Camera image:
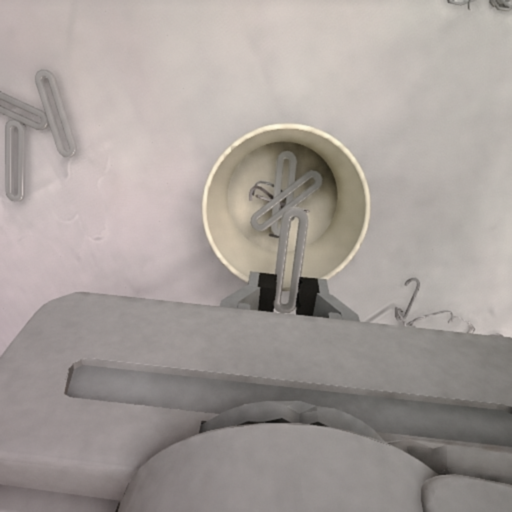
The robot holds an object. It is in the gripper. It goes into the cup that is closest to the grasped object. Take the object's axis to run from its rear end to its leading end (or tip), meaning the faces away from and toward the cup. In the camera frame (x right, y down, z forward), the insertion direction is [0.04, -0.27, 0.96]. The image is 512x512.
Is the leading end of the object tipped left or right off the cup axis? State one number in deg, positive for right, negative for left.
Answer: +1
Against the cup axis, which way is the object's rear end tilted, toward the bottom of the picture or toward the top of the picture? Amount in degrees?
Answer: 1° down
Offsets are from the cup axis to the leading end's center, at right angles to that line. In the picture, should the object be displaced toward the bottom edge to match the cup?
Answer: No
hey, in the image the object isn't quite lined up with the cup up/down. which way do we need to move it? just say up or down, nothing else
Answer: up
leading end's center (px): [289, 261]
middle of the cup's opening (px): [285, 212]
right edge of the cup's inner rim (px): [366, 213]
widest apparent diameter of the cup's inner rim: 161 px
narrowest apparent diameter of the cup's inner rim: 157 px
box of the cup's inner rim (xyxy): [206, 128, 366, 286]
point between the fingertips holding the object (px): [286, 284]
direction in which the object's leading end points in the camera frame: [0.05, -0.29, 0.96]
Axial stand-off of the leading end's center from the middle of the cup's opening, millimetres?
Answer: Unclear from nearly end-on: about 0 to 19 mm. A side view would settle it.
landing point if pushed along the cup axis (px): [288, 253]
